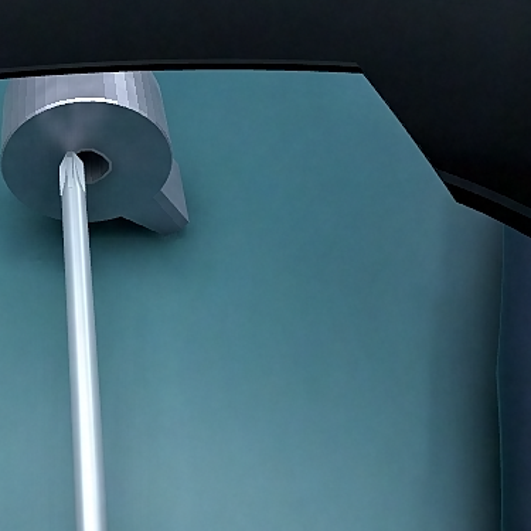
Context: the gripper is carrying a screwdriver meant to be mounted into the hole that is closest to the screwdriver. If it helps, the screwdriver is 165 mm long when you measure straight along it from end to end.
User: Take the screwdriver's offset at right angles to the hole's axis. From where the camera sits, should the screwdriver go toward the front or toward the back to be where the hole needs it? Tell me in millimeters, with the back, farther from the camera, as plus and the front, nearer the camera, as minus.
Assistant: +4 mm
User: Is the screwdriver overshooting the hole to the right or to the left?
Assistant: left
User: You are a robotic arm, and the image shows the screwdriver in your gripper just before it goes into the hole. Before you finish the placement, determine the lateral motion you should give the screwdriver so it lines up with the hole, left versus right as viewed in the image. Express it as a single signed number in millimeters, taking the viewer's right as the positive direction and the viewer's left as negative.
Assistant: +3 mm
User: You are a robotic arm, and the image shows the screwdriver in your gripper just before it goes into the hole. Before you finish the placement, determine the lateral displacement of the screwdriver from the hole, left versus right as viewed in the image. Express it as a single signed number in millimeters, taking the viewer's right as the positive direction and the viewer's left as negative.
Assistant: -3 mm
